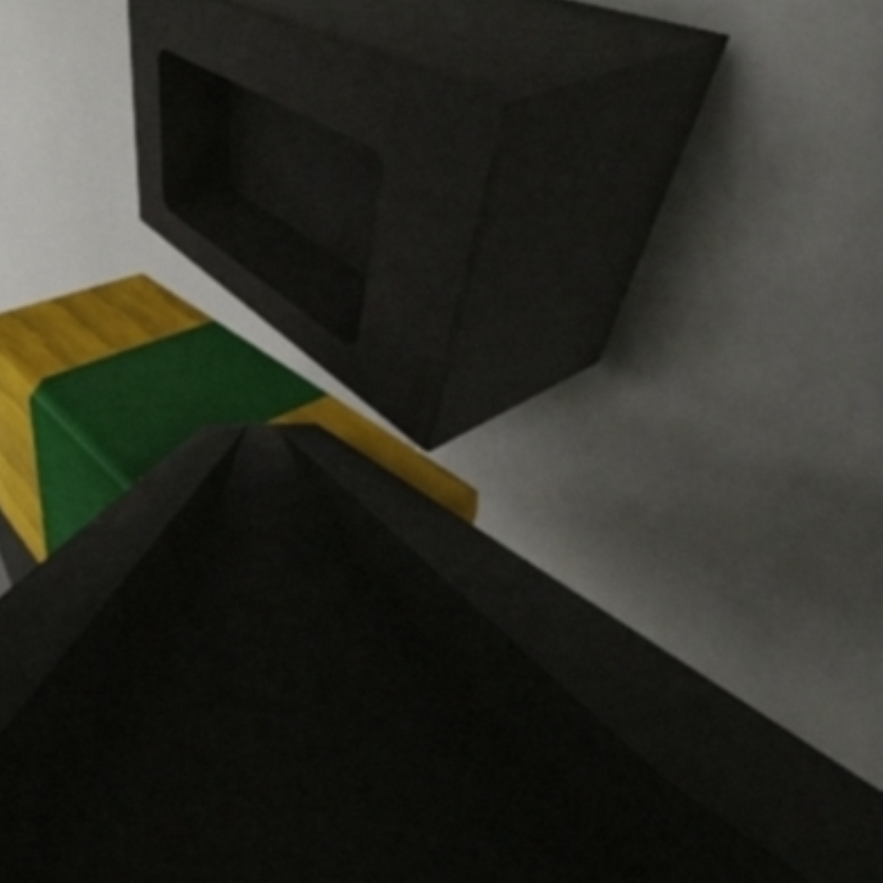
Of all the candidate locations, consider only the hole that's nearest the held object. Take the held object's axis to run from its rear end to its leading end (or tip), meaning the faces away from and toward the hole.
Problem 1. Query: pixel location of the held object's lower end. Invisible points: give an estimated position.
[271, 455]
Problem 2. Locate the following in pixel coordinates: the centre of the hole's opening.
[248, 186]
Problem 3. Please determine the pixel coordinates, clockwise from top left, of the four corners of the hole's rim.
[157, 45], [386, 154], [356, 352], [163, 206]
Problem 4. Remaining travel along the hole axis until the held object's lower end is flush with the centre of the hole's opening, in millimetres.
21 mm
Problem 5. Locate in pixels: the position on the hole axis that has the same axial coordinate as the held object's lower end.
[109, 229]
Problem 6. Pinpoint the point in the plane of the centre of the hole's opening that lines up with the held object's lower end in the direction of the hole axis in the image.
[422, 383]
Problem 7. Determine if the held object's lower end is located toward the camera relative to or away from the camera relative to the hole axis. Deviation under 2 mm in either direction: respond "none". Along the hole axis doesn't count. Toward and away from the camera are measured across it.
Toward
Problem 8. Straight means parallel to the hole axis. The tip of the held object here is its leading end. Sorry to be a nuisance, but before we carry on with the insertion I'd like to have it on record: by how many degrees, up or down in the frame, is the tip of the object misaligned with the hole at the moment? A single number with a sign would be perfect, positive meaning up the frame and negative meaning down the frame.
-2°
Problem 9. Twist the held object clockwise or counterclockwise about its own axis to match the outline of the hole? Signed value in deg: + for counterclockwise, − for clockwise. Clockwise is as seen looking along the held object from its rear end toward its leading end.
-5
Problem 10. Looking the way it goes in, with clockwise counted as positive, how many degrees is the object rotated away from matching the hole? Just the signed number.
-5
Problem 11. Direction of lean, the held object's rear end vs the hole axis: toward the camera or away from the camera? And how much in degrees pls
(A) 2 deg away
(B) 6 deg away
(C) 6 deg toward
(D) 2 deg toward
C
